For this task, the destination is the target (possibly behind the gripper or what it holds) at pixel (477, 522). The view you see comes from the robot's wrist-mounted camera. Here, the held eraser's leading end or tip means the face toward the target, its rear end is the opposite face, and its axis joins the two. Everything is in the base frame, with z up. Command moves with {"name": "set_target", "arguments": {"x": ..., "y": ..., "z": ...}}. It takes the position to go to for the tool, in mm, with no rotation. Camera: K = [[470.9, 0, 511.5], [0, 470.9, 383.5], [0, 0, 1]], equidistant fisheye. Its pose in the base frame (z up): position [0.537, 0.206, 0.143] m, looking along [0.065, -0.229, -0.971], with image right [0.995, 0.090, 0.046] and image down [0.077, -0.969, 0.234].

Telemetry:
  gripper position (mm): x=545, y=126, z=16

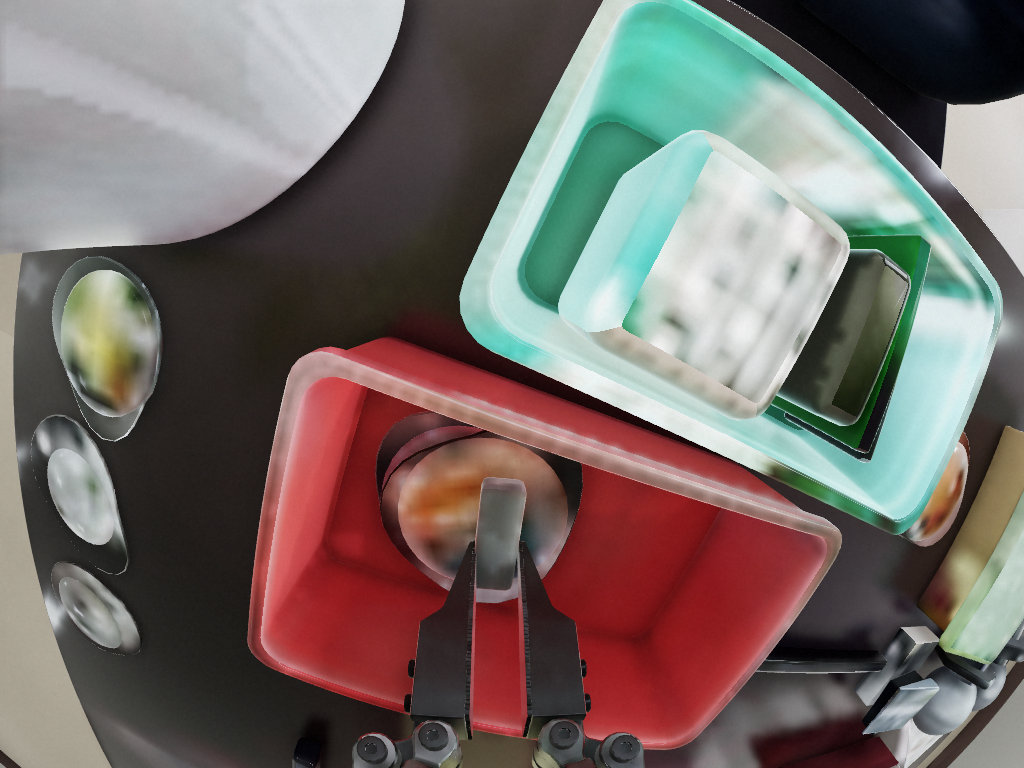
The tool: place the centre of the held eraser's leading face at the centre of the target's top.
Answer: {"name": "set_target", "arguments": {"x": 539, "y": 125, "z": 11}}

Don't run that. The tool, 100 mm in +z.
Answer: {"name": "set_target", "arguments": {"x": 545, "y": 126, "z": 116}}
